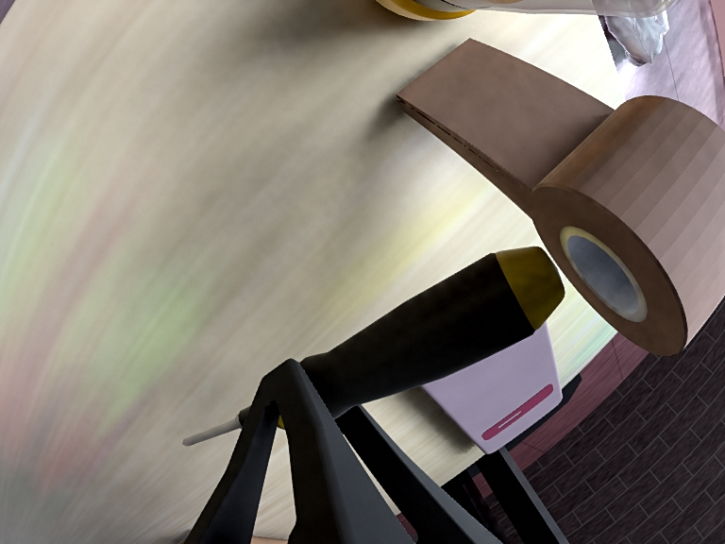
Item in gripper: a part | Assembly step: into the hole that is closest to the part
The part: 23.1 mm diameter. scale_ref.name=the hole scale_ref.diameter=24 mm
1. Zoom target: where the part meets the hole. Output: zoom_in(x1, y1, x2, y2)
zoom_in(230, 114, 660, 544)
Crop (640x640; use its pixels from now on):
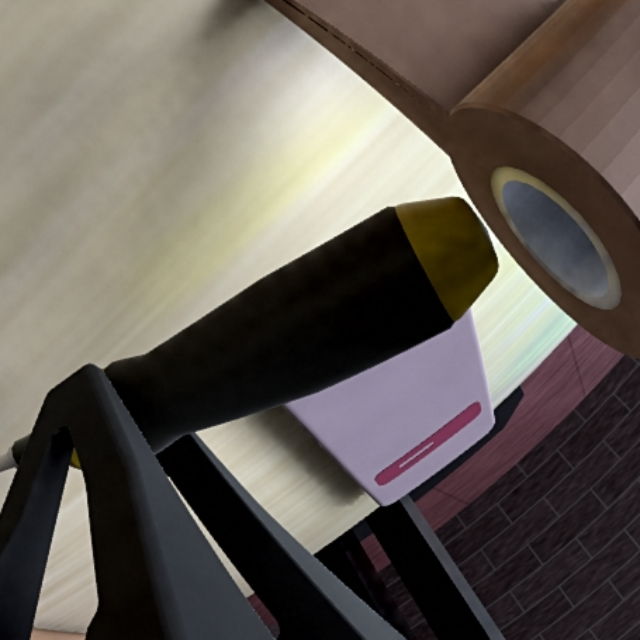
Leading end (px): [487, 229]
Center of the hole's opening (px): [553, 240]
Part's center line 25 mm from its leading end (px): [359, 298]
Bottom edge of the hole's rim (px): [601, 296]
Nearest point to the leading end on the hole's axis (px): [529, 265]
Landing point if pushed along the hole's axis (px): [511, 205]
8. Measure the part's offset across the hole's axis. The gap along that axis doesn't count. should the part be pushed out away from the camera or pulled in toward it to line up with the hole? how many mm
pulled in toward the camera, 4.5 mm
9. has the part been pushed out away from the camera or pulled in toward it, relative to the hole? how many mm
pushed out away from the camera, 4.5 mm
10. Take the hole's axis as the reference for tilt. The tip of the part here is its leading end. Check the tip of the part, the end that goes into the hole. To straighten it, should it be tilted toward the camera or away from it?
Away from it
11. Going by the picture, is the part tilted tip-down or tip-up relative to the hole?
tip-down
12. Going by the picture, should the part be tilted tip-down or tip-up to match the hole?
tip-up
